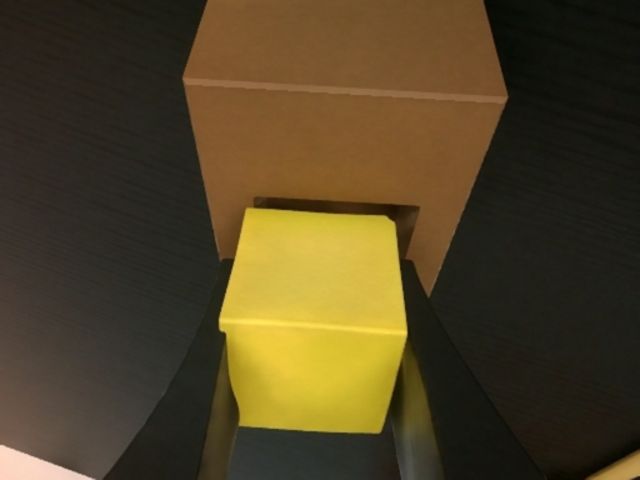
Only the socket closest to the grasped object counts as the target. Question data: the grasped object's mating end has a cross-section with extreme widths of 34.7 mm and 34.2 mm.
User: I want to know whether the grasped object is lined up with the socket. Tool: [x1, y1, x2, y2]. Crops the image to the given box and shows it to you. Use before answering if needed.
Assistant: [170, 160, 490, 480]
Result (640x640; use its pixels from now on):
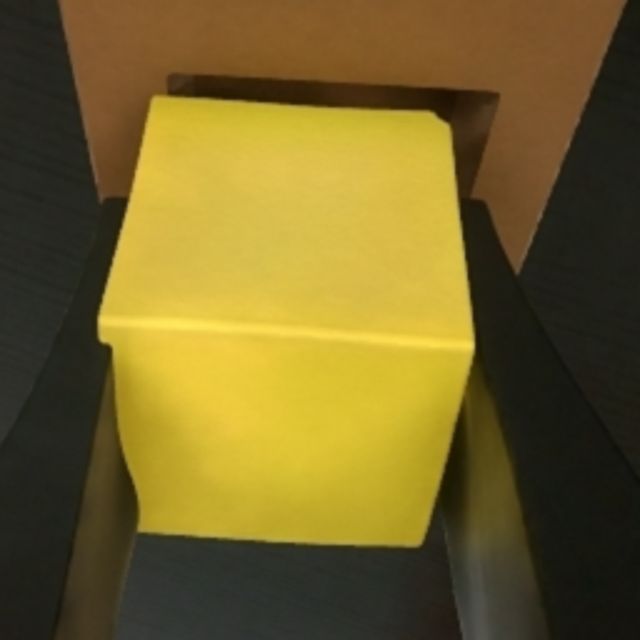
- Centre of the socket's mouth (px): (323, 179)
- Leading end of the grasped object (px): (292, 212)
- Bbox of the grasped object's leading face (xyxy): [150, 91, 449, 313]
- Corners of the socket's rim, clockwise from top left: (162, 71), (501, 91), (451, 265), (180, 249)
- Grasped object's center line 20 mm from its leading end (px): (288, 333)
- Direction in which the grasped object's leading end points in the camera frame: [0.01, -0.63, 0.78]
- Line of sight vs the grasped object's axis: 42°
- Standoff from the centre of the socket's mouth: 5.0 mm
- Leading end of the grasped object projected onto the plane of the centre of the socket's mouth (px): (294, 179)

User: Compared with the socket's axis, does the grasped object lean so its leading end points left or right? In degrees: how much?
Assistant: 1° left

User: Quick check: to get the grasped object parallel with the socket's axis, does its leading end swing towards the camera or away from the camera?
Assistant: Towards

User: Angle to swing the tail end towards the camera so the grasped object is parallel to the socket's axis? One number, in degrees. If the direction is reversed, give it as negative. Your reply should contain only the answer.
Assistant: -15

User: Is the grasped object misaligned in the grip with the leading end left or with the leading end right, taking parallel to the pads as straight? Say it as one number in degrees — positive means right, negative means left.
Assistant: 0

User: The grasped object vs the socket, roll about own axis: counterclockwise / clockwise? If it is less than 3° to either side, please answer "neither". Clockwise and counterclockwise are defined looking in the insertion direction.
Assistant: neither

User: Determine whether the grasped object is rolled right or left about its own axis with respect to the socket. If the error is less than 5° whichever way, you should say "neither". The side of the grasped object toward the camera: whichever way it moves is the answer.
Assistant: neither
